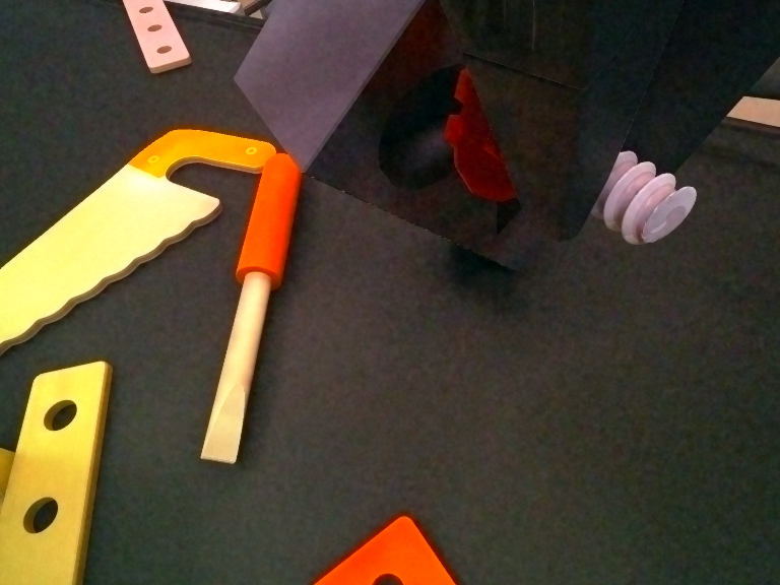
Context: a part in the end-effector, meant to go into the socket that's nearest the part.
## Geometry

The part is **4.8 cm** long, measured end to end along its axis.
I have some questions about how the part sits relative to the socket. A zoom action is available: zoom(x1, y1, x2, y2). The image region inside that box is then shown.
zoom(370, 0, 770, 400)
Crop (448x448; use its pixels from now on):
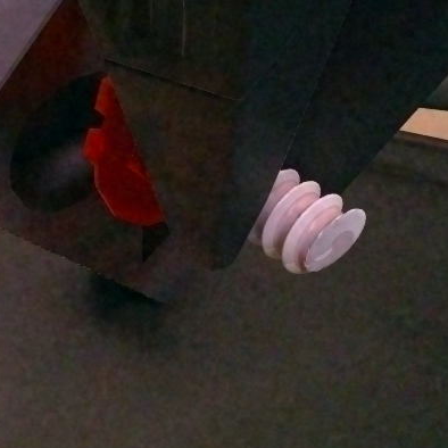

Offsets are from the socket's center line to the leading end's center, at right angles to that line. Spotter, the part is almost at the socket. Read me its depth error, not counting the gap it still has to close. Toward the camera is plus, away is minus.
+4 mm

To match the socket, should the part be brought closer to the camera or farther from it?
Farther

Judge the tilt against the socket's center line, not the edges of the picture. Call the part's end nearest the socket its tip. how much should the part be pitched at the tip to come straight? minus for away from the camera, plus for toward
+12.0°

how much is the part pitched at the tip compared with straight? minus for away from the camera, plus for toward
-12.0°

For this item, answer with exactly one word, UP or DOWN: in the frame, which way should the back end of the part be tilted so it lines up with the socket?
DOWN

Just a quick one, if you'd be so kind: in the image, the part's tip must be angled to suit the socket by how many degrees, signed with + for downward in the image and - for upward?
-2.1°

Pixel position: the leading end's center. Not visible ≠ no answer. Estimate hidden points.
x=140, y=120

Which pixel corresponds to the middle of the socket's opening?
x=75, y=149

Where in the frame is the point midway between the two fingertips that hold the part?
x=234, y=250

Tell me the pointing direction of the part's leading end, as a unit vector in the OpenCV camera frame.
[-0.39, -0.64, 0.67]

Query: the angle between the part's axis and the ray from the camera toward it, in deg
41.0 deg

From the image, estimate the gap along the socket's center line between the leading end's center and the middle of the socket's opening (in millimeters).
13 mm

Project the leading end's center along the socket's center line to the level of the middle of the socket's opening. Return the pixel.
x=103, y=91
